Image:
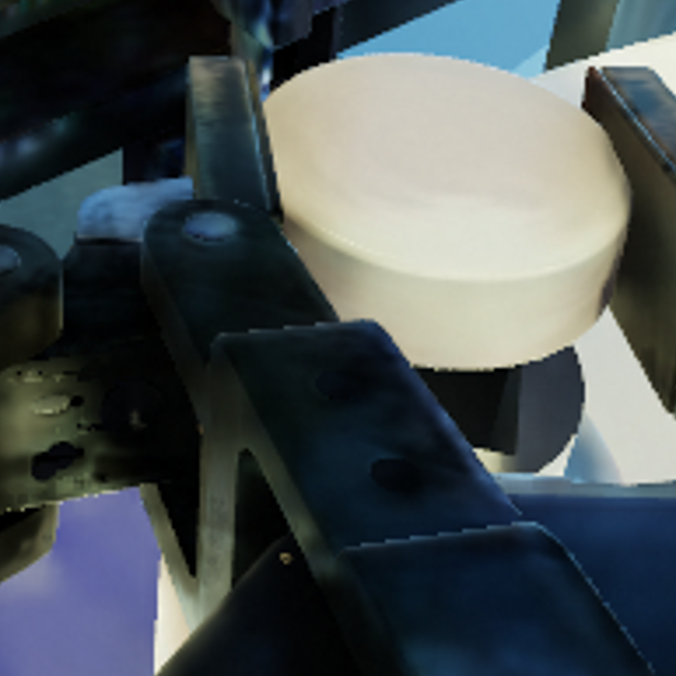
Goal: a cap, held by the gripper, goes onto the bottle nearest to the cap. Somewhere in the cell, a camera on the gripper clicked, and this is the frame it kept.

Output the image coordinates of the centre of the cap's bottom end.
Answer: (422, 242)
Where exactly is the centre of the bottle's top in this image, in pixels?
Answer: (425, 359)
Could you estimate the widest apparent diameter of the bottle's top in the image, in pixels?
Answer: 322
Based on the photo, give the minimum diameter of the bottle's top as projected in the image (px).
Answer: 234
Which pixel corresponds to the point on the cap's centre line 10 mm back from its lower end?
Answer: (435, 167)
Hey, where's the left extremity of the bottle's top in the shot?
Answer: (272, 320)
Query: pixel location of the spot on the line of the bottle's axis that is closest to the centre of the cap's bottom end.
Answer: (444, 272)
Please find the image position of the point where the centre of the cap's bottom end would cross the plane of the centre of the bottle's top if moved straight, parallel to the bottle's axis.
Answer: (404, 328)
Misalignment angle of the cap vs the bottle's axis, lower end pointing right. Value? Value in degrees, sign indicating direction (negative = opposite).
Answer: 1
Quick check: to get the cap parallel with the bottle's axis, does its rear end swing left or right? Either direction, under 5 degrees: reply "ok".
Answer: ok
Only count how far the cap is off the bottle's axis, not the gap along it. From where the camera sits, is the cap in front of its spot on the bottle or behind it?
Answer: behind
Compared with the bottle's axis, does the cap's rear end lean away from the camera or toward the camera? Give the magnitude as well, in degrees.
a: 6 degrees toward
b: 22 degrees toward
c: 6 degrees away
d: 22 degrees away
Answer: c
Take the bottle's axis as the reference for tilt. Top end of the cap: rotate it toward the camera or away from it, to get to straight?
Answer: Toward
